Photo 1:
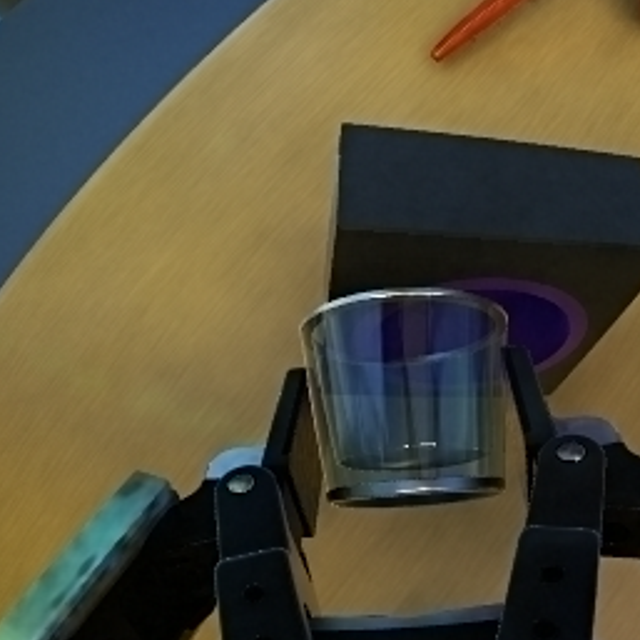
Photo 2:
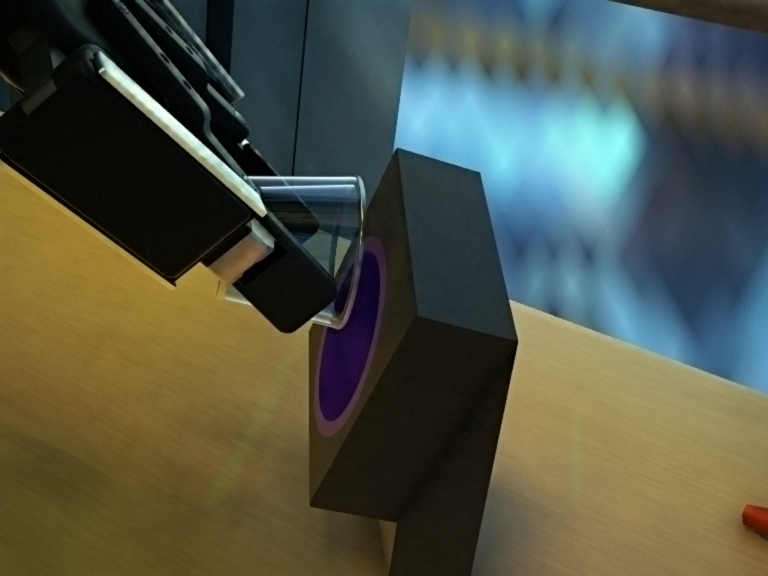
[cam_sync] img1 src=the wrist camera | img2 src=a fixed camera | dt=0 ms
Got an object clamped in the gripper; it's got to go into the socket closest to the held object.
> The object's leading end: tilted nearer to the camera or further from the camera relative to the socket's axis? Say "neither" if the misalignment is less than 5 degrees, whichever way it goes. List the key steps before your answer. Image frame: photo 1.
If it were straight, the object would be seen about 62° from end-on
It's seen about 70° from end-on
Its tail end leans 70 - 62 = 8° further from the camera, so its leading end points nearer to the camera
So: Nearer
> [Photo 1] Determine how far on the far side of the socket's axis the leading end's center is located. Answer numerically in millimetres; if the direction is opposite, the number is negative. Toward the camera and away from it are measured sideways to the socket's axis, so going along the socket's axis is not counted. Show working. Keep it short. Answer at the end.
Photo 1: leading end at [403, 329], socket at [469, 343]
Photo 2: leading end at [348, 252], socket at [347, 335]
Let g be the gap along the axis, d the offset away from photo 1's camera, and s the offset to the right in photo 1
s ≈ -16.3 mm
In photo 1 it looks -5.1 mm out along the axis: 0.89 g + 0.45 d + 0.02 s = -5.1
In photo 2 it looks -25.7 mm across the axis (down is positive): 0.88 d + 0.47 s = -25.7
Solving: g = 5.0 mm, d = -20.5 mm
So: -20.5
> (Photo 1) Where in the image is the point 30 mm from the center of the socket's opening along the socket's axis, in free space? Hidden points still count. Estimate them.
[482, 450]
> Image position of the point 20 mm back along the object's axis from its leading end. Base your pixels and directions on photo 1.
[409, 411]
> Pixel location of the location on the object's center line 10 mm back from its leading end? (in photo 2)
[317, 248]
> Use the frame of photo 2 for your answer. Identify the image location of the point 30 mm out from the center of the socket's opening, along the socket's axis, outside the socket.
[255, 313]
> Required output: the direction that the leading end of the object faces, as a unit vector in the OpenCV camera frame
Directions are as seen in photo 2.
[0.97, 0.11, 0.23]
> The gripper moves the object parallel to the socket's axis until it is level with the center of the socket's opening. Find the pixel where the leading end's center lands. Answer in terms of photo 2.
[362, 256]
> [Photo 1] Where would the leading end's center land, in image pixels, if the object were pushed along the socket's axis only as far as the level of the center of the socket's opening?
[402, 311]
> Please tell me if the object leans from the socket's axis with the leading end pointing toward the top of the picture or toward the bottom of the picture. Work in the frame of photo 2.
Up
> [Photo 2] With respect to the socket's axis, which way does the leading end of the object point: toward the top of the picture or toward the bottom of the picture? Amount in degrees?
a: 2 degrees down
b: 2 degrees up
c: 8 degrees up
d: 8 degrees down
c
